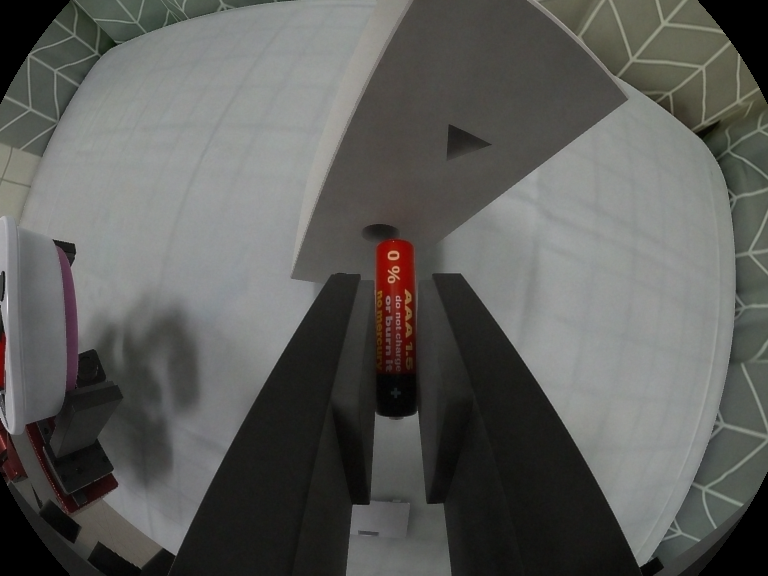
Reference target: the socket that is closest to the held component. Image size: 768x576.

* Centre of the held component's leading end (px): (395, 245)
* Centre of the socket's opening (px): (380, 234)
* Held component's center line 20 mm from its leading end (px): (395, 319)
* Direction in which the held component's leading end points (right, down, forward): [0.00, -0.96, 0.28]
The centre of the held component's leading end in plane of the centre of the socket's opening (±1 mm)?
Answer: No
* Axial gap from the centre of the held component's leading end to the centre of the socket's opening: 3.3 mm
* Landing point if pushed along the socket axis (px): (395, 234)
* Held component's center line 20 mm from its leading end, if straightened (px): (393, 318)
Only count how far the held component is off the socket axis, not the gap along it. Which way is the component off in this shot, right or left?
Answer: It's off to the right.
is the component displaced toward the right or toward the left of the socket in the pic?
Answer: toward the right
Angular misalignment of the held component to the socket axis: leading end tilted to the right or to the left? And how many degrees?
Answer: 1° left
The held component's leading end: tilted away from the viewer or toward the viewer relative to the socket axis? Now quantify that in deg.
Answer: 2° toward
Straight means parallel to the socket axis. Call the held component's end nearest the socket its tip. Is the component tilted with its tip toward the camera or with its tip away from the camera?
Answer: It's tilted 2° with its tip toward the camera.
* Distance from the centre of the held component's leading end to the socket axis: 4.0 mm
